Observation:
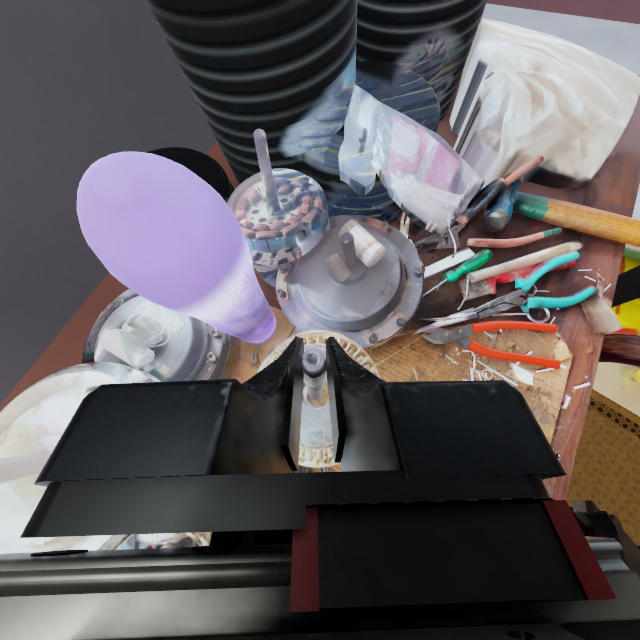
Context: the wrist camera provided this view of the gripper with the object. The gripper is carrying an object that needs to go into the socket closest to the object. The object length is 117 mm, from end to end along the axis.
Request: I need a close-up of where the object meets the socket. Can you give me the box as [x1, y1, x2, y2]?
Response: [270, 350, 370, 450]
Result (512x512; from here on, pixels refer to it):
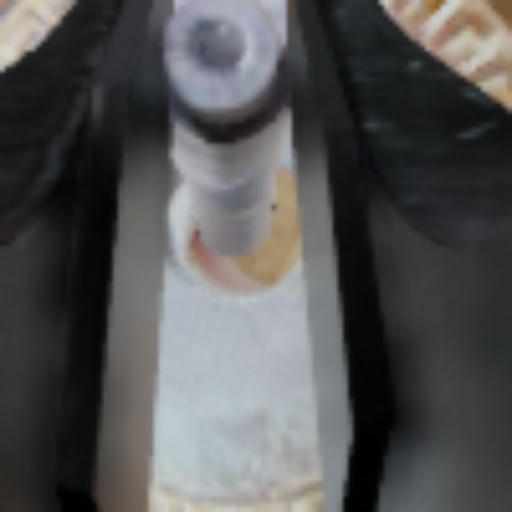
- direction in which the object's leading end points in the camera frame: [0.00, 0.42, 0.91]
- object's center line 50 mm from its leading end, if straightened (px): x=193, y=212
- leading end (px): x=233, y=219
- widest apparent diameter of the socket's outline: 152 px
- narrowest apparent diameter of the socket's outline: 144 px
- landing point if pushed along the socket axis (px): x=236, y=220
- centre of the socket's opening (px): x=236, y=222
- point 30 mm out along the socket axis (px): x=215, y=218
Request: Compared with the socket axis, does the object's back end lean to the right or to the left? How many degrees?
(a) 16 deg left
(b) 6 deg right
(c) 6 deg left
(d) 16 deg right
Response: b
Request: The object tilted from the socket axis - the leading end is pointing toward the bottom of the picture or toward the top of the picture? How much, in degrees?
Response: down, 7 deg
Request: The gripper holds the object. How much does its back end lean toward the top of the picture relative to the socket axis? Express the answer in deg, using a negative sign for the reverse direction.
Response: 7
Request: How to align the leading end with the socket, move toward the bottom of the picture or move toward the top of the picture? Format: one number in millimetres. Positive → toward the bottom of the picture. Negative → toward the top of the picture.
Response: 0
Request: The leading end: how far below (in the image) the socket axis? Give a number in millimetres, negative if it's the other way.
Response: 0
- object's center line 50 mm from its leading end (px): x=230, y=168
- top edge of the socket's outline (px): x=236, y=147
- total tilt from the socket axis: 10 deg
